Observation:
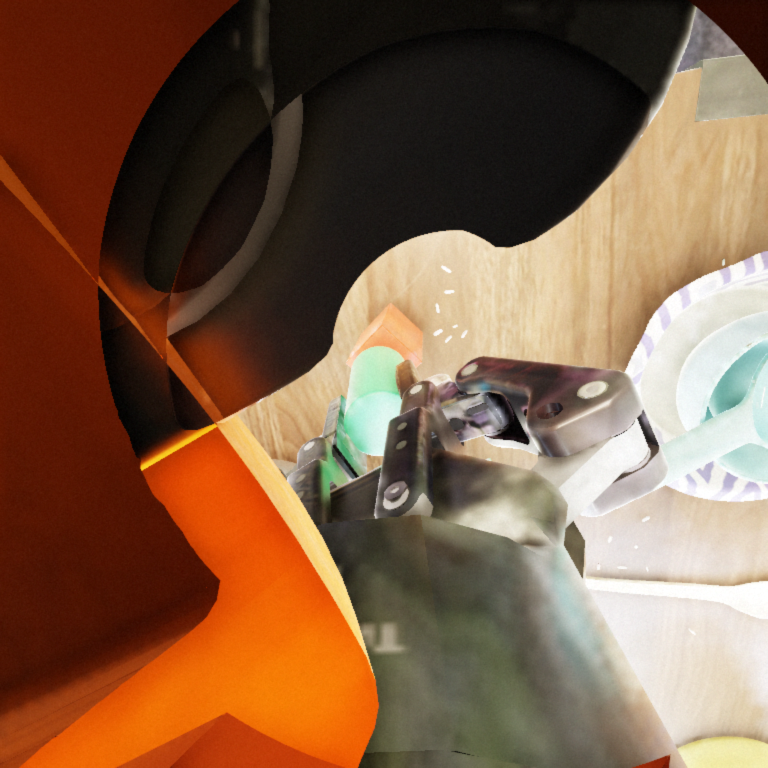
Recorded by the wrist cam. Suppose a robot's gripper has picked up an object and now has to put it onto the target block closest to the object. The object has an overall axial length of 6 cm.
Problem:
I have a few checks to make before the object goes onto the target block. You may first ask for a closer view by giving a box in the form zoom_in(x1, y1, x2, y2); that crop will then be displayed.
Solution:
zoom_in(310, 270, 480, 440)
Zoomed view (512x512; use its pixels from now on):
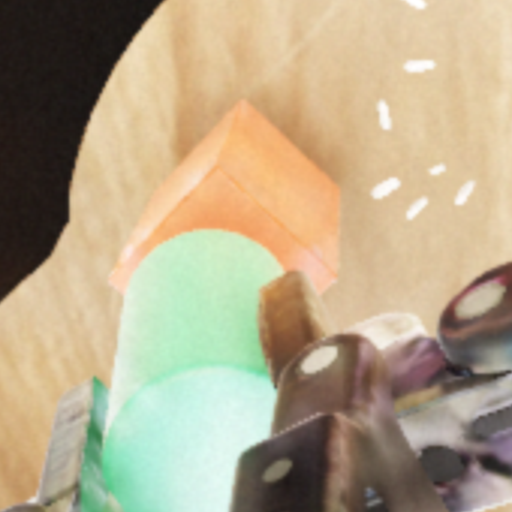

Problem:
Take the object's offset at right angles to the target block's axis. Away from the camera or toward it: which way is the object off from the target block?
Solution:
away

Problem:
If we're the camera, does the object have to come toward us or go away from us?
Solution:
toward us

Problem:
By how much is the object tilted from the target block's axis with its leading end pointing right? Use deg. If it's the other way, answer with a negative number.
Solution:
-7

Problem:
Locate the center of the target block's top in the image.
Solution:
(221, 279)

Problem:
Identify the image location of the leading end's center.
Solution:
(208, 307)

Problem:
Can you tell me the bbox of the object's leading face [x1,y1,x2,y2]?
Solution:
[124, 228, 292, 383]

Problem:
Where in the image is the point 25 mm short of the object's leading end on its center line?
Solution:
(211, 366)

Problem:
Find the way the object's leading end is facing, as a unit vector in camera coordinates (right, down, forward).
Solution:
[-0.03, -0.38, 0.92]

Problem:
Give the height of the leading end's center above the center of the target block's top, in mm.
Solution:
3.9

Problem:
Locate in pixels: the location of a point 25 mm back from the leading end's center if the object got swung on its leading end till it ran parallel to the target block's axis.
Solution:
(192, 362)

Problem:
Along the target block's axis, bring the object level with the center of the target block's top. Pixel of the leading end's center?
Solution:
(210, 300)

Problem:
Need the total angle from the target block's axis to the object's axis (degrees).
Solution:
7
